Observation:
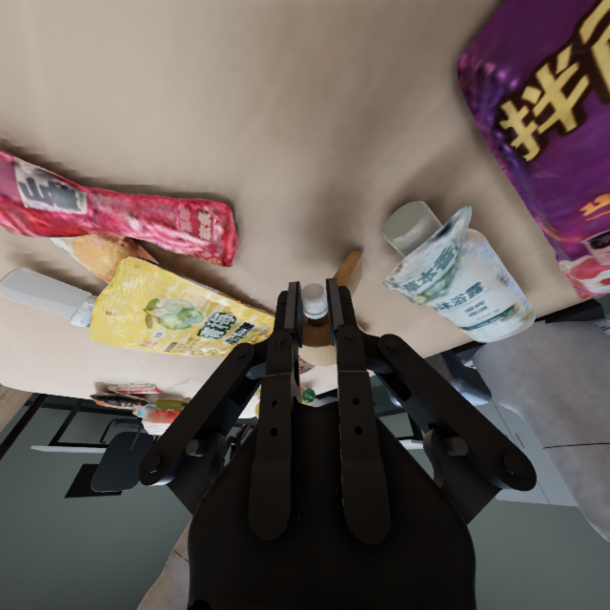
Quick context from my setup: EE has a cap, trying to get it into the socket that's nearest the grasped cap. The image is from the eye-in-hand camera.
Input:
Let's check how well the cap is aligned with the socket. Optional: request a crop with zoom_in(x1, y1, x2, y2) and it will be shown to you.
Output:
zoom_in(260, 270, 360, 370)
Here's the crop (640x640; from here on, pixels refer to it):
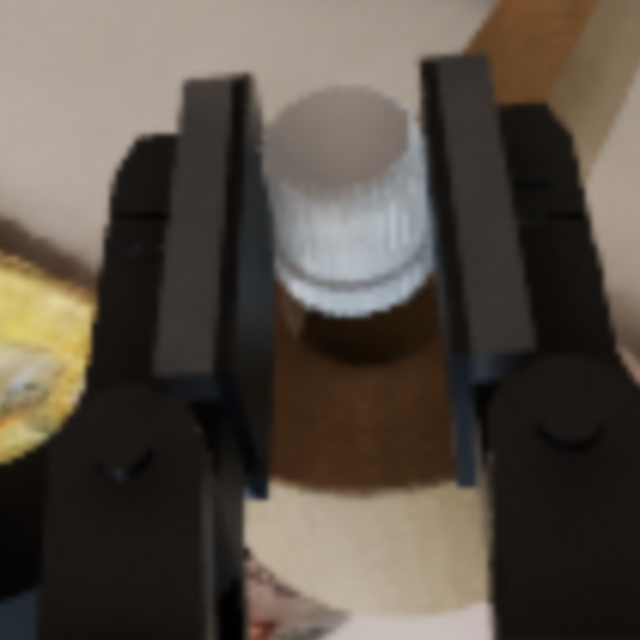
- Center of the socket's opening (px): (372, 288)
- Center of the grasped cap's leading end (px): (356, 252)
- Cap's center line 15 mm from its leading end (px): (344, 155)
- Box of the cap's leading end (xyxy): [273, 190, 440, 320]
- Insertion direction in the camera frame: [0.18, 0.62, 0.76]
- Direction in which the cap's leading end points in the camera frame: [0.12, 0.66, 0.74]
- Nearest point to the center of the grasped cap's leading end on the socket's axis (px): (353, 208)
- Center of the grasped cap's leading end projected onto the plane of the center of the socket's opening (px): (374, 331)
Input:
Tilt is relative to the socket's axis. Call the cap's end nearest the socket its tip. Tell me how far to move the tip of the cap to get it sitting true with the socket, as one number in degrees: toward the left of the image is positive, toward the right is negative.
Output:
-3.8°
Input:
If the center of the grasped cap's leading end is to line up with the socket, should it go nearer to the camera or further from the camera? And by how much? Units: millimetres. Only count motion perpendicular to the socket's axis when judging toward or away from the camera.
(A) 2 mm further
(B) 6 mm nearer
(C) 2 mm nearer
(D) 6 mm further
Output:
D
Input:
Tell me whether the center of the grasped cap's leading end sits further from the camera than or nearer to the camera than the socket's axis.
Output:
Nearer
